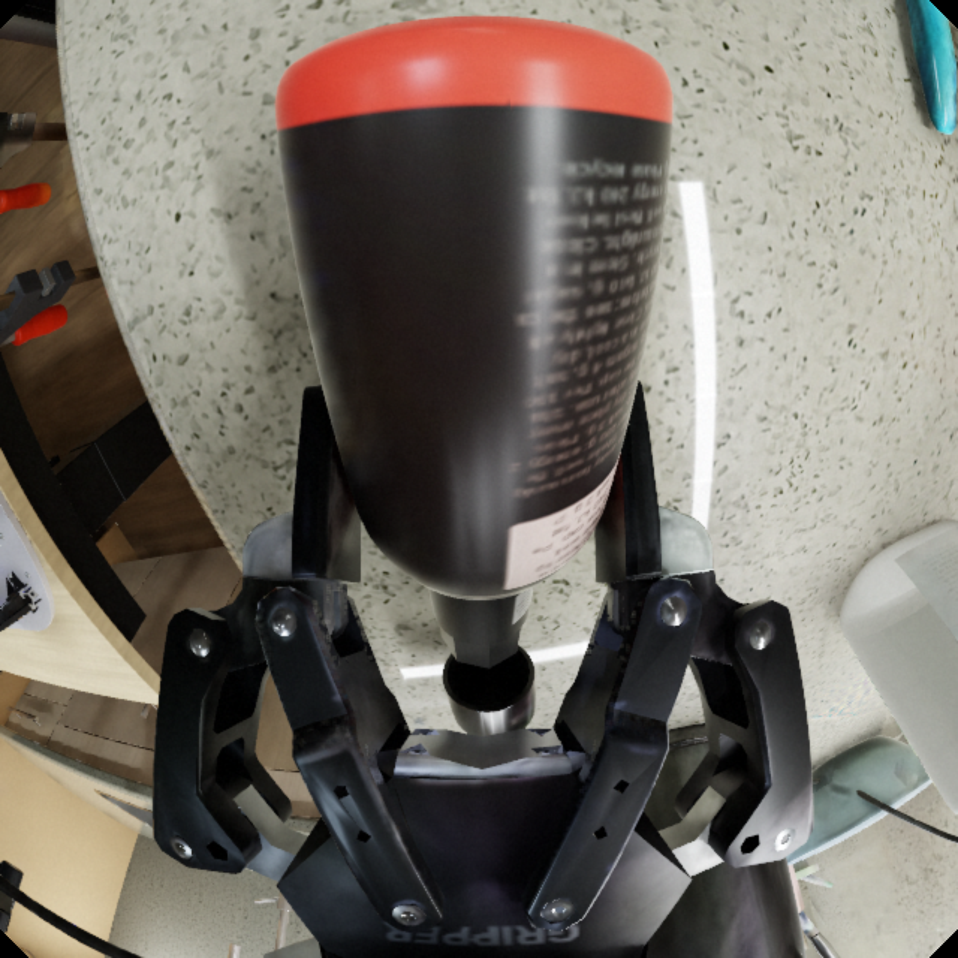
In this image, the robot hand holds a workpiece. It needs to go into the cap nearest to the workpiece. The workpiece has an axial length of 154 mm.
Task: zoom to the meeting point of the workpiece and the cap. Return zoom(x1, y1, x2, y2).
zoom(140, 330, 640, 830)
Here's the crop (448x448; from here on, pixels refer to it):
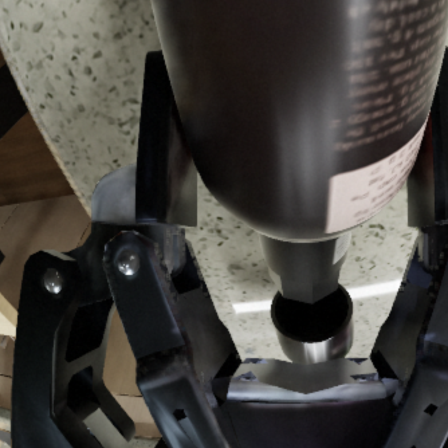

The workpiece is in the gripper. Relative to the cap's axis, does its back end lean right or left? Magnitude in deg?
3° right

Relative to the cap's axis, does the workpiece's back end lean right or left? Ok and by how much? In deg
3° right

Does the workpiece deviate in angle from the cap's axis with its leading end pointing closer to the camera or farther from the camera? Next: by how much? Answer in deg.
17° farther

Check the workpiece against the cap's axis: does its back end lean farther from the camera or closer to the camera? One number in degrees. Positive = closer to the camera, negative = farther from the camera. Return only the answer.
17

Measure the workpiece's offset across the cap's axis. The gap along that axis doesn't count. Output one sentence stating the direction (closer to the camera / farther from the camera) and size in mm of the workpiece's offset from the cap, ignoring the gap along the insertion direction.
The workpiece is 6.6 mm farther from the camera.

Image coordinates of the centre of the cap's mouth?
(311,307)

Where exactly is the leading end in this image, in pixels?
(306,270)

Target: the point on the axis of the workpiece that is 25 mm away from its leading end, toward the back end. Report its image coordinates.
(305,239)

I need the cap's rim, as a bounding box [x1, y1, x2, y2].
[274, 279, 348, 338]

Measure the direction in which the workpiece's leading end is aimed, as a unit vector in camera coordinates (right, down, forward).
[0.02, 0.69, 0.73]

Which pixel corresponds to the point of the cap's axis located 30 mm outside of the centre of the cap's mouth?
(304,258)

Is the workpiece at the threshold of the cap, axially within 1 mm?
no

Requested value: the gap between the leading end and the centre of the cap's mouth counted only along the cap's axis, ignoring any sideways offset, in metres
0.0160

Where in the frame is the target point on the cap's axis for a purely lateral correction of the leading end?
(307,283)

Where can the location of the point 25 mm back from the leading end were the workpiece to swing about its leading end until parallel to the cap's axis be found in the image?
(299,223)

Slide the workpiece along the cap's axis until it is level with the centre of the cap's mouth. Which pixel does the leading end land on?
(309,294)
